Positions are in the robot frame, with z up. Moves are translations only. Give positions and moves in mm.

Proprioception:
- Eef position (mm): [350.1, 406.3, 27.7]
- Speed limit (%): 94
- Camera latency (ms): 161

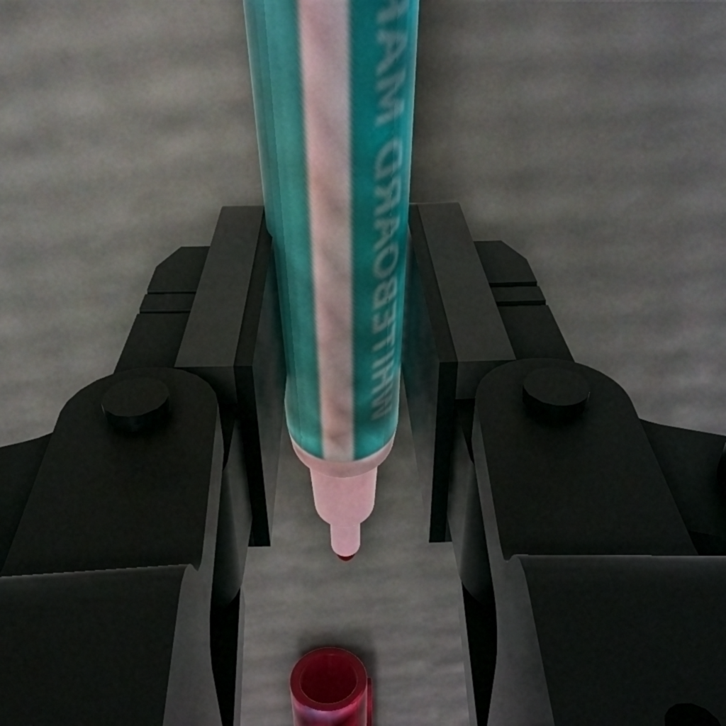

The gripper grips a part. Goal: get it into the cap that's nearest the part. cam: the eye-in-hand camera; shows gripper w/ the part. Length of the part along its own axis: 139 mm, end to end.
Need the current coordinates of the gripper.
[350.1, 406.3, 27.7]
